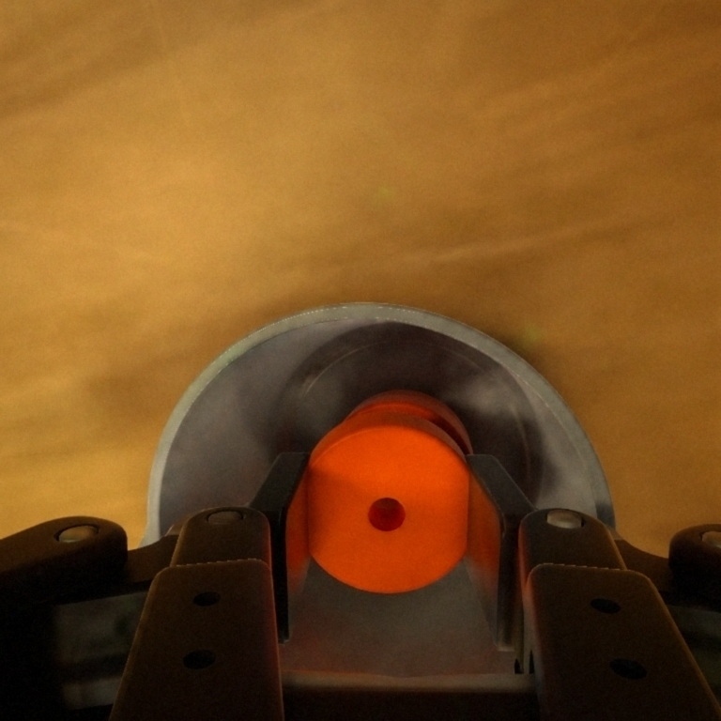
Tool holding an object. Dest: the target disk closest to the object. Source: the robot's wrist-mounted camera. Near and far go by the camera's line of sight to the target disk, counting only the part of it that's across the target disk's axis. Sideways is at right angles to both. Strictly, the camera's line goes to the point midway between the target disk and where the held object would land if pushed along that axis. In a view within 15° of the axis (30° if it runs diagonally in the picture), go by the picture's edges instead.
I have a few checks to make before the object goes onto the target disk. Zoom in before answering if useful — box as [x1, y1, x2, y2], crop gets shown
[270, 320, 590, 640]
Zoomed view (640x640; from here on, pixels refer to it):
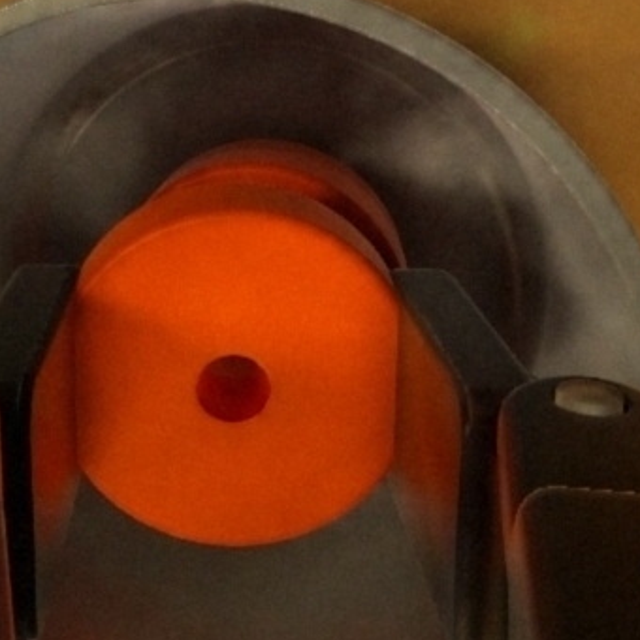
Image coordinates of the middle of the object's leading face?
[233, 342]
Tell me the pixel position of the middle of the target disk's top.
[252, 314]
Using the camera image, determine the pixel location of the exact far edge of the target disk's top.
[197, 447]
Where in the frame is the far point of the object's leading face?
[173, 485]
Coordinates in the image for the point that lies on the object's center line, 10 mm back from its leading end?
[236, 386]
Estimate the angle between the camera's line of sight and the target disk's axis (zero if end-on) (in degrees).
20°
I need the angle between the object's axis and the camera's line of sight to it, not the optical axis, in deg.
25°
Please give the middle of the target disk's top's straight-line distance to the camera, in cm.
14.7 cm
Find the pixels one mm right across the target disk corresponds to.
8.4
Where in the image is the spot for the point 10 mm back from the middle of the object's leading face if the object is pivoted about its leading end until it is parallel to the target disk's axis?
[218, 377]
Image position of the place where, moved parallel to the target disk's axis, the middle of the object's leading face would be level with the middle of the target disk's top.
[251, 301]
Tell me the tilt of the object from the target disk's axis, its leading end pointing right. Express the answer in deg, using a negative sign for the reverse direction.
-11
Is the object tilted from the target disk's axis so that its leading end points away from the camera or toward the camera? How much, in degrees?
toward, 1°
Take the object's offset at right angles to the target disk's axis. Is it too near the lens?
Yes
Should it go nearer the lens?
No
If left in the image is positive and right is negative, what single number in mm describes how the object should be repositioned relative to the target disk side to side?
-0.8 mm
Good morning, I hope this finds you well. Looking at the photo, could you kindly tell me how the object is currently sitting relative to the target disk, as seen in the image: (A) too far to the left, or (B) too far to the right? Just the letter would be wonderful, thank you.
A
